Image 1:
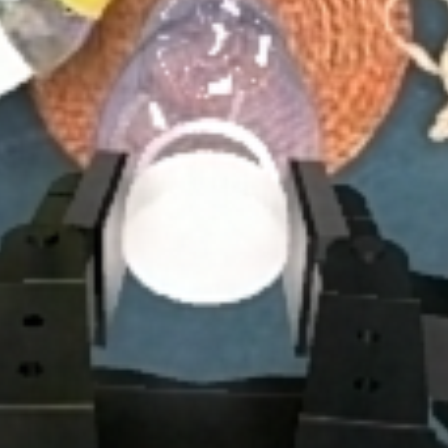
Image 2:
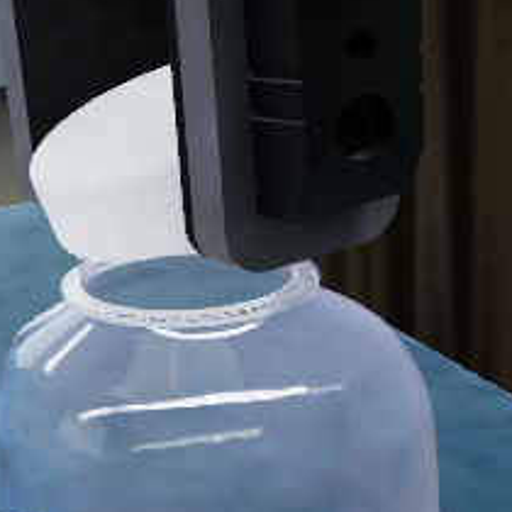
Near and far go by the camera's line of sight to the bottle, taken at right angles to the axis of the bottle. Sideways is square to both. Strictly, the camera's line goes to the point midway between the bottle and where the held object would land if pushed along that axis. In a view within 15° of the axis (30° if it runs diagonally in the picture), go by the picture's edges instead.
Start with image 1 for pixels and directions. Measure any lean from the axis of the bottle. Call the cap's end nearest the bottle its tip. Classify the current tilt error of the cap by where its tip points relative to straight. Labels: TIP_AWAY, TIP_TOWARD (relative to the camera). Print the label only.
TIP_TOWARD
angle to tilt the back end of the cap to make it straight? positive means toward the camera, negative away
+21°
